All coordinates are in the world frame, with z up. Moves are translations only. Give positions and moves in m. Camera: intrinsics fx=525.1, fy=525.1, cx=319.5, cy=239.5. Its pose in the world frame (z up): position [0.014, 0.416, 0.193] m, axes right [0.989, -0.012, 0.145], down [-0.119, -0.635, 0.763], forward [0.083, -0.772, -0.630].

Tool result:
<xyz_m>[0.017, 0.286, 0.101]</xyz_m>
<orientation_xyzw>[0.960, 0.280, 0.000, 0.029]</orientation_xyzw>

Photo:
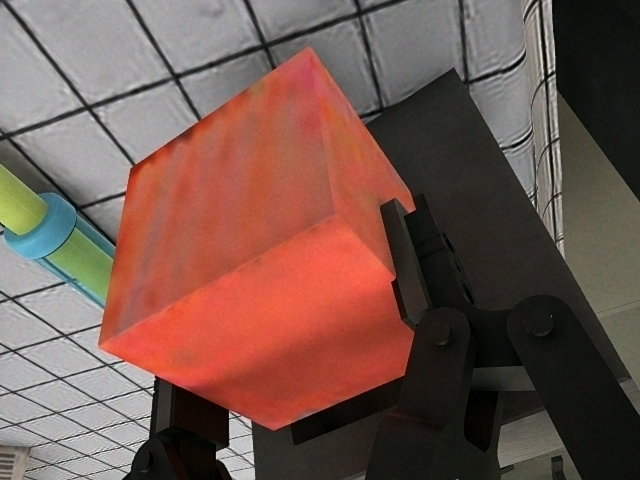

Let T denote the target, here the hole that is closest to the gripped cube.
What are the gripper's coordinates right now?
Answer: [0.017, 0.286, 0.101]

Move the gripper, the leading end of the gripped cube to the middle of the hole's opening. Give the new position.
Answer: [0.023, 0.278, 0.101]

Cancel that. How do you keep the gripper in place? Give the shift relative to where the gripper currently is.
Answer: [0.000, 0.000, 0.000]

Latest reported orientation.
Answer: [0.960, 0.280, 0.000, 0.029]
